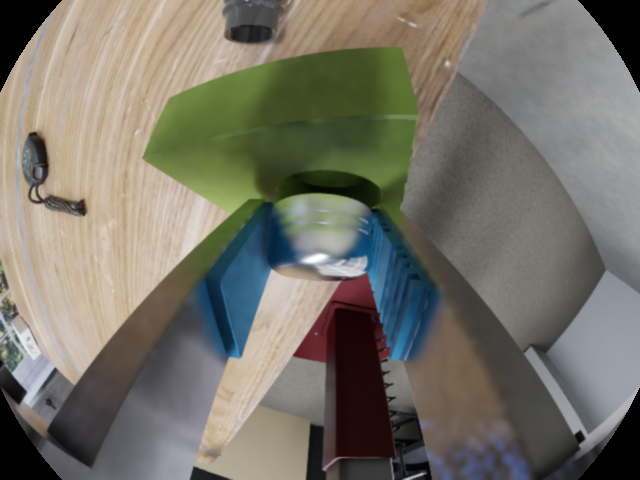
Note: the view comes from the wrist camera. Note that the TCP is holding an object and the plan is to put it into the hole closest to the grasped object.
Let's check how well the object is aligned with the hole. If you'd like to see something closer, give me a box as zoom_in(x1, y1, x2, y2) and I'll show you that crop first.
zoom_in(190, 120, 400, 330)
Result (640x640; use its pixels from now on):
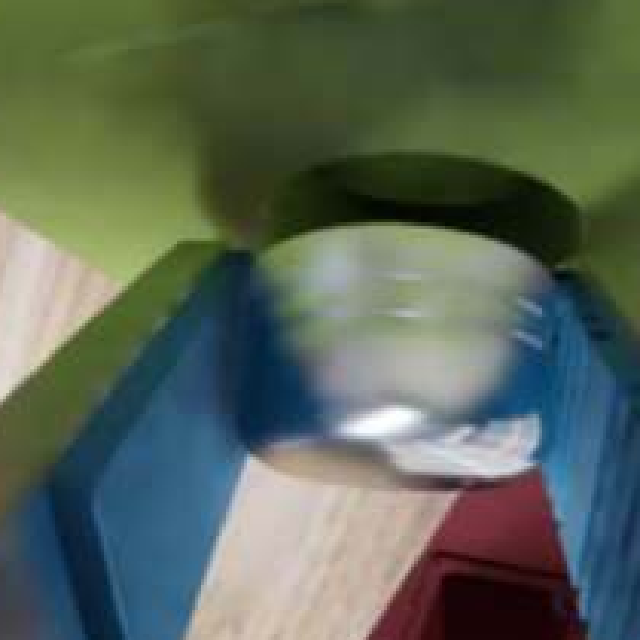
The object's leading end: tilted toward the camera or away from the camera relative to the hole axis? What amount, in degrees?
3° away
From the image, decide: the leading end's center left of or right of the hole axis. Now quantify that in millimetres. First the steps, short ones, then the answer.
Leading end at (402, 293), hole at (424, 232)
Gap along the axis ≈ 8.9 mm
Pushed straight in, it lands at (407, 219)
Its miss has a component of 16.9 px left
Scale that way ≈ 8.64 px/mm
Offset = 16.9 / 8.64 = 2.0 mm
Final answer: 2.0 mm left
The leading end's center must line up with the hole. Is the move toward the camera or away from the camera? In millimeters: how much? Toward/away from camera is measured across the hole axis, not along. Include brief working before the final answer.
Leading end at (402, 293), hole at (424, 232)
Gap along the axis ≈ 8.9 mm
Pushed straight in, it lands at (407, 219)
Its miss has a component of 11.8 px toward the camera
Scale that way ≈ 3.46 px/mm
Offset = 11.8 / 3.46 = 3.4 mm
Final answer: 3.4 mm away
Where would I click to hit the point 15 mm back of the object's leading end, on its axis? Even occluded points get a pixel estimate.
(395, 427)
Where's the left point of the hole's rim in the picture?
(264, 223)
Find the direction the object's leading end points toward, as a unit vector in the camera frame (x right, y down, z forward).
[0.05, -0.96, 0.27]
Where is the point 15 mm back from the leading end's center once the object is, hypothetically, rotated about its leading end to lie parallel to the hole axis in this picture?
(393, 428)
